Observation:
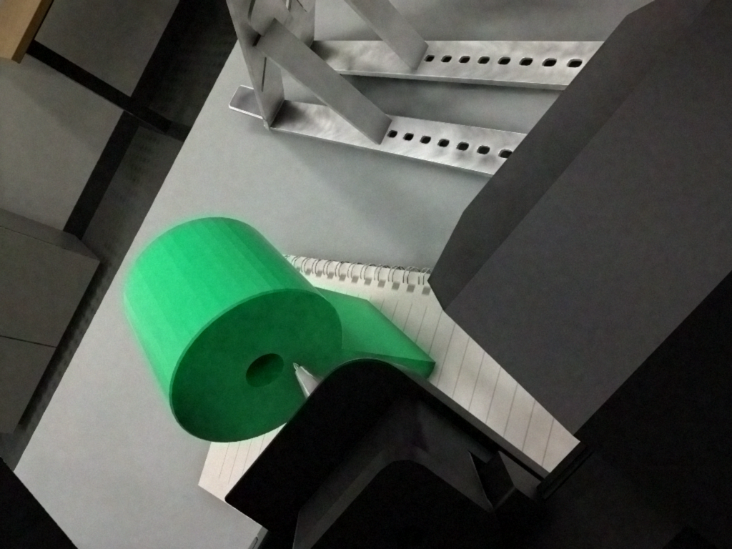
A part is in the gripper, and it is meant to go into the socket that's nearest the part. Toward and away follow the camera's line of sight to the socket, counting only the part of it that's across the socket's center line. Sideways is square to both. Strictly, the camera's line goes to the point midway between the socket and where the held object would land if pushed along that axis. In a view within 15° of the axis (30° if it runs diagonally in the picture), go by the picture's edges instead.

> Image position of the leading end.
(293, 362)
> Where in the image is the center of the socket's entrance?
(265, 370)
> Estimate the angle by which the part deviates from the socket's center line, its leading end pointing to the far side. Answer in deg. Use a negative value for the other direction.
-16.3
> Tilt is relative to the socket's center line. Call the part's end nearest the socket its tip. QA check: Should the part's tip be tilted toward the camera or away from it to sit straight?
The tip should be tilted 16.3° away from the camera.
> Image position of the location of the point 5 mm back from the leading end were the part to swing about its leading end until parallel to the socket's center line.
(301, 373)
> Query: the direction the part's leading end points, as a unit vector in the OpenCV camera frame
[-0.65, -0.62, 0.44]
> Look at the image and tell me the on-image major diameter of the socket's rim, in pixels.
42 px
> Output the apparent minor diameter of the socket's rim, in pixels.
28 px
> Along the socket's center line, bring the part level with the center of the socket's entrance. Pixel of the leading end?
(286, 353)
